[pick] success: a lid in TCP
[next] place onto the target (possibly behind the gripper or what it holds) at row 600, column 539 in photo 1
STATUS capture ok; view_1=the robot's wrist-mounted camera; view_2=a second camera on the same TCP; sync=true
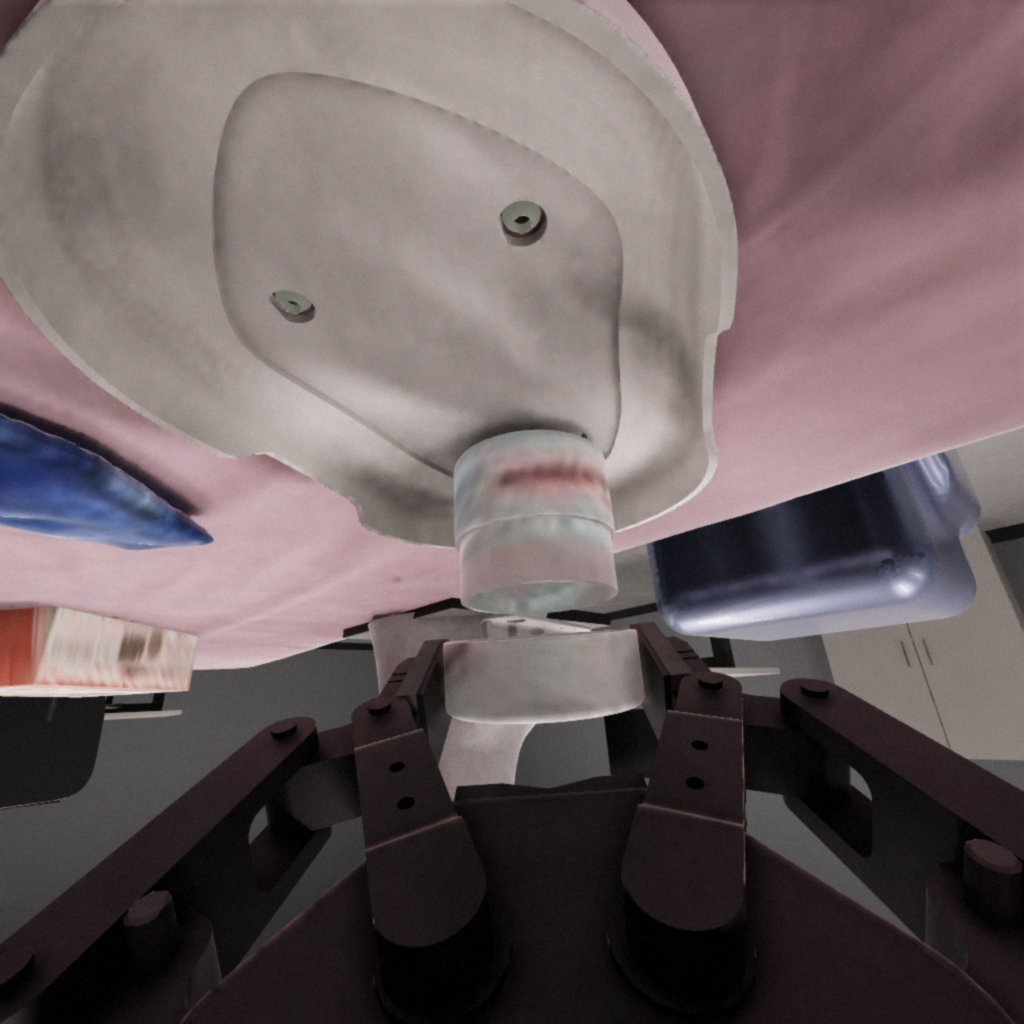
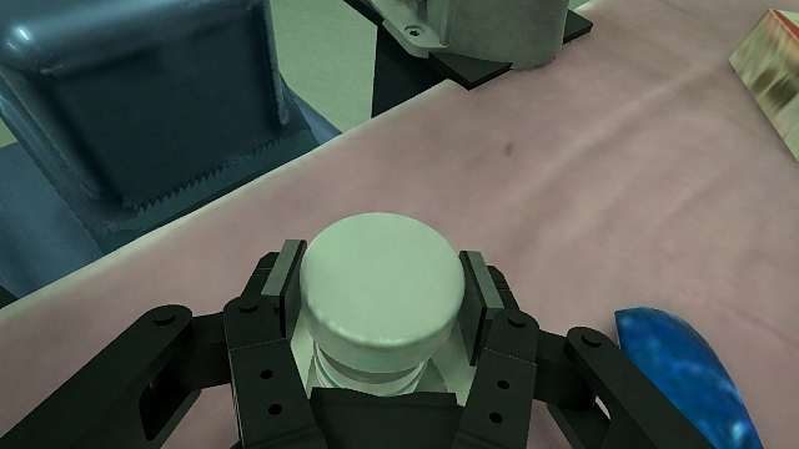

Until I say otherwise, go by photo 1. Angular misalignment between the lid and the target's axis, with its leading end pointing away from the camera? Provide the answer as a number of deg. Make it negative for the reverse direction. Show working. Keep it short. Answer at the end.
If it were straight, the lid would be seen about 83° from end-on
It's seen about 91° from end-on
Its rear end leans 91 - 83 = 8° further from the camera, so its leading end points nearer to the camera
Answer: -8

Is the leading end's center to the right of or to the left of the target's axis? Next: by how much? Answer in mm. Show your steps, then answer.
Leading end at (539, 635), target at (539, 600)
Gap along the axis ≈ 9.6 mm
Pushed straight on, it lands at (536, 603)
Its miss has a component of 2.6 px to the left
Scale that way ≈ 3.39 px/mm
Offset = 2.6 / 3.39 = 0.8 mm
Answer: 0.8 mm left

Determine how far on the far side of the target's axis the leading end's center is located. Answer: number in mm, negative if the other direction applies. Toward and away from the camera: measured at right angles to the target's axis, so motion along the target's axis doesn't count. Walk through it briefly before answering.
Photo 1: leading end at (539, 635), target at (539, 600)
Photo 2: leading end at (379, 300), target at (375, 322)
Let g be the gap along the axis, d the offset away from photo 1's camera, and s the offset to the right in photo 1
s ≈ -0.8 mm
In photo 1 it looks 10.2 mm out along the axis: 0.98 g + 0.19 d = 10.2
In photo 2 it looks 7.8 mm out along the axis: 0.4 g + 0.91 d - 0.08 s = 7.8
Solving: g = 9.6 mm, d = 4.3 mm
Answer: +4.3

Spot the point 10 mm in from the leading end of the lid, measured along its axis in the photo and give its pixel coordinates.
(542, 671)

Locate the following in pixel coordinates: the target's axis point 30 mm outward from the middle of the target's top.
(547, 711)

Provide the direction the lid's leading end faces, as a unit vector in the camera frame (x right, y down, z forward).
[-0.07, -0.97, 0.23]

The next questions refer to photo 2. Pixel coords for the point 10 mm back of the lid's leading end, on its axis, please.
(382, 284)

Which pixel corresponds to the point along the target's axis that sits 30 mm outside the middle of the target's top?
(381, 284)

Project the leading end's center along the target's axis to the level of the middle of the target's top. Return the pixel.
(378, 311)

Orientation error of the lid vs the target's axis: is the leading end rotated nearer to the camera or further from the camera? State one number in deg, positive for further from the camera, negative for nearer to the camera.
-8

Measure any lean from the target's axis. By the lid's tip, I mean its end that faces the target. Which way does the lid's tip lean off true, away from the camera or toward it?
Toward
